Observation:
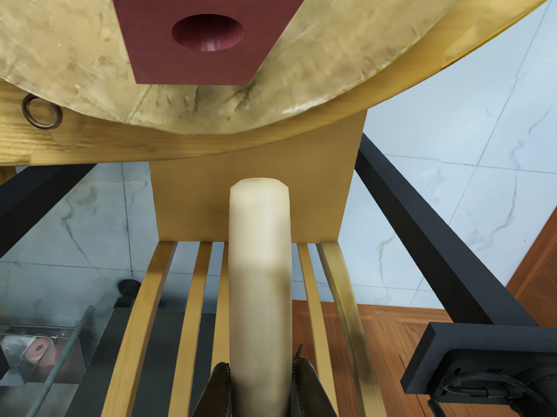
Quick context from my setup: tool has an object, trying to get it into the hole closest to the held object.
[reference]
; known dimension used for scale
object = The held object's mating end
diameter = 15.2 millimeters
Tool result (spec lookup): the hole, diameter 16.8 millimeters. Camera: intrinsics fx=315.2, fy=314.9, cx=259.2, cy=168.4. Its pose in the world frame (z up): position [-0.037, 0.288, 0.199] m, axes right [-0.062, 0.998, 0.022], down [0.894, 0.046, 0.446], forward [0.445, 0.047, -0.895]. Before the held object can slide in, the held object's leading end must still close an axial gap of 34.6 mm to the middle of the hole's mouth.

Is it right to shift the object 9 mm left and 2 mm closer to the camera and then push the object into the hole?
No. Swing the object's tail end 3° right and 14° closer to the camera, pivoting on its leading end. Then make that move, and push it straight in.
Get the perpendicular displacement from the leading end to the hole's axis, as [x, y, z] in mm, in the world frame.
[0.0, -8.9, 2.1]
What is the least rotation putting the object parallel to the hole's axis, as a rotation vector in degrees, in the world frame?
[0, -14, 4]
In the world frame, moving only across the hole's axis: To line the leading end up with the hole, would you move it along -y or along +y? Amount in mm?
-y, 9 mm
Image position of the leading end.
(259, 180)
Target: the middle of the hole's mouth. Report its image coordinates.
(208, 34)
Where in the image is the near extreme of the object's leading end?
(261, 186)
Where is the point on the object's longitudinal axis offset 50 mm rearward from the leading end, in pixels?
(260, 369)
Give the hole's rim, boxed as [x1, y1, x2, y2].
[171, 13, 244, 51]
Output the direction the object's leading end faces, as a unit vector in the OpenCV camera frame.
[-0.01, -0.99, -0.17]
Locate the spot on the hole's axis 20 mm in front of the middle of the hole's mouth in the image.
(215, 118)
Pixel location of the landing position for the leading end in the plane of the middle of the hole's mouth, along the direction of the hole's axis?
(247, 36)
